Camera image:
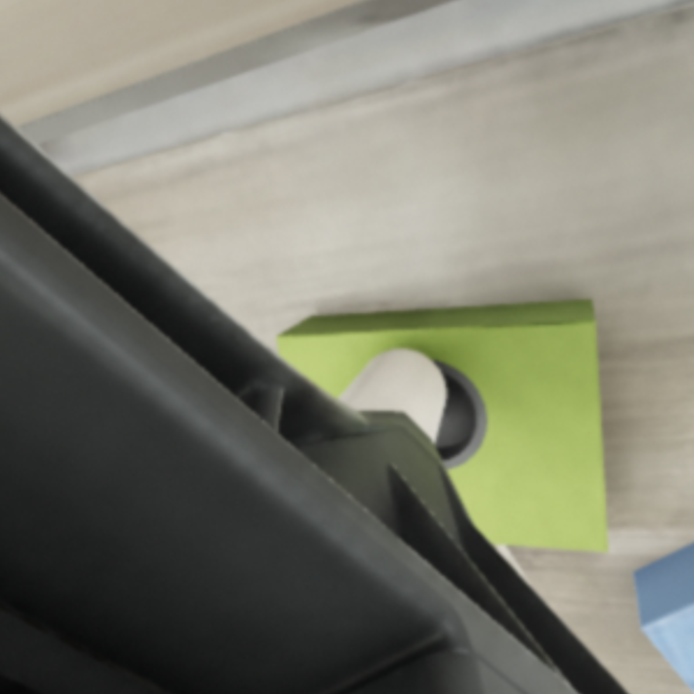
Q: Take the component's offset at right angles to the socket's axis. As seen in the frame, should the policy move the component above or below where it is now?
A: Below
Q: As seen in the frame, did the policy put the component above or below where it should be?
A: Above
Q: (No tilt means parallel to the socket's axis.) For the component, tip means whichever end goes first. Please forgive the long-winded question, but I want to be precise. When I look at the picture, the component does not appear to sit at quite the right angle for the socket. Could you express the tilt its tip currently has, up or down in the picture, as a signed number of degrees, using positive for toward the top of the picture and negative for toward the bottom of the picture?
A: -5°
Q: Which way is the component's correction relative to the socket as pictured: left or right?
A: Right
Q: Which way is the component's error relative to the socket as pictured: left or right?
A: Left
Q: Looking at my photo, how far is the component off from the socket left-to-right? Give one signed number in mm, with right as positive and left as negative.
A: -7.6 mm
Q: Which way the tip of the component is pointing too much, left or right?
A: It points too much to the left.
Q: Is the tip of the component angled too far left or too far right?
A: Too far left
